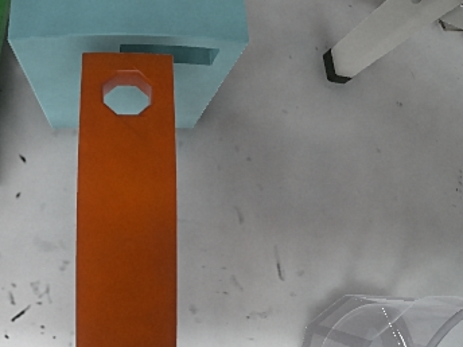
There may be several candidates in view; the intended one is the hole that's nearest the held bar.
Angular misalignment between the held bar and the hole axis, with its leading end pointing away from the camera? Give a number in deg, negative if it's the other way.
+6
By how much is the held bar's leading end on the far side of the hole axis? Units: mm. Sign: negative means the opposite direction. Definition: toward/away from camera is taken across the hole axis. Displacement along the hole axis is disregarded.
-3
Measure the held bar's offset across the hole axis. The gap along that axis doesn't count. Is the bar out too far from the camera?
No
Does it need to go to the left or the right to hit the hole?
right
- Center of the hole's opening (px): [168, 54]
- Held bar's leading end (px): [127, 59]
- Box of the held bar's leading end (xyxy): [82, 52, 172, 68]
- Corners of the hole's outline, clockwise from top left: [120, 43], [220, 49], [211, 65], [119, 61]
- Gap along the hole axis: 3 mm
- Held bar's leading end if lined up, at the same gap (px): [168, 64]
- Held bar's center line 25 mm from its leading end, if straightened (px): [127, 142]
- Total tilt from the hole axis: 6°
